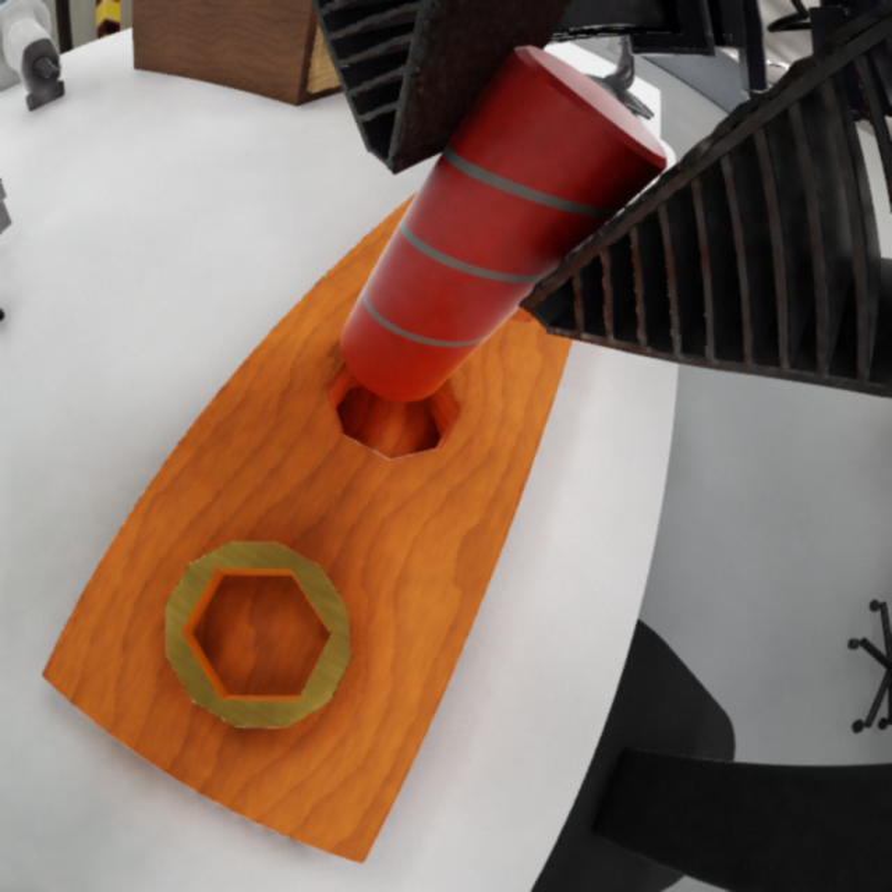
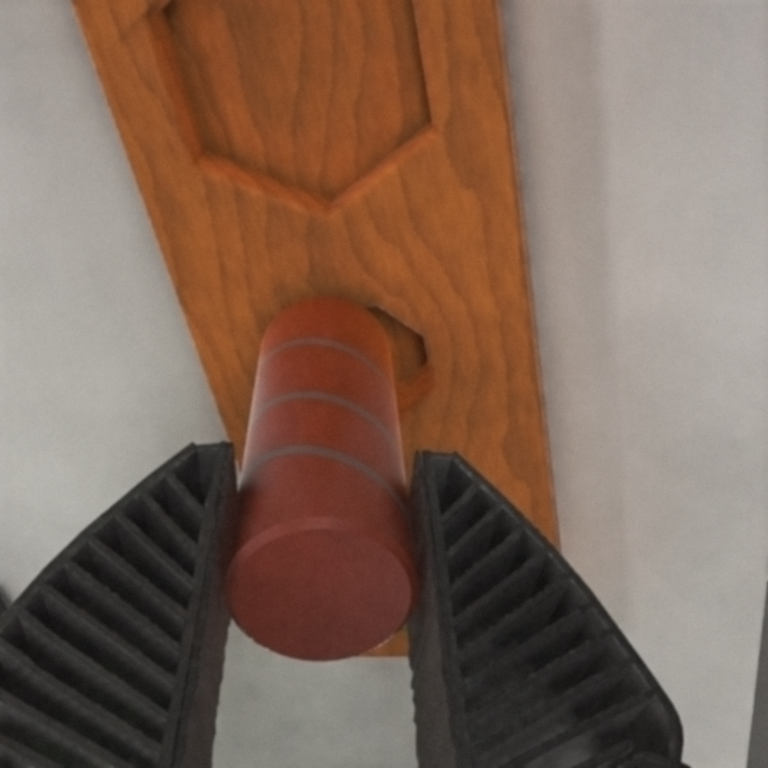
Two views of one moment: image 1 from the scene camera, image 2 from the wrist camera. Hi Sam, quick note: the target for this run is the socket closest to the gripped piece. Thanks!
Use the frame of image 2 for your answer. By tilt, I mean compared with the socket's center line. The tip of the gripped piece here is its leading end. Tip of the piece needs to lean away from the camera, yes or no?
No
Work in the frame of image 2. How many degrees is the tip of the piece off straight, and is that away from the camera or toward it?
8°, away from the camera
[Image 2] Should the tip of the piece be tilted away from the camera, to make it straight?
No
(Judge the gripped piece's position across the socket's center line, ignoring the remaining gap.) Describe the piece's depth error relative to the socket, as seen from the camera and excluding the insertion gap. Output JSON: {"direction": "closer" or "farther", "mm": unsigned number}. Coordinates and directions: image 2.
{"direction": "closer", "mm": 3.7}
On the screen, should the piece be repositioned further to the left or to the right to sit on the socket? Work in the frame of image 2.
It should be repositioned further to the right.
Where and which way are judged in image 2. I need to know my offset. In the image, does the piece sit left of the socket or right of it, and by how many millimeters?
Left of it, 7.6 mm
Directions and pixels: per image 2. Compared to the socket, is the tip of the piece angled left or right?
Left.
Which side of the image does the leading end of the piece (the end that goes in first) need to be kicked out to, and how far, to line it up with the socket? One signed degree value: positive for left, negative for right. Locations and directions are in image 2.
-9°
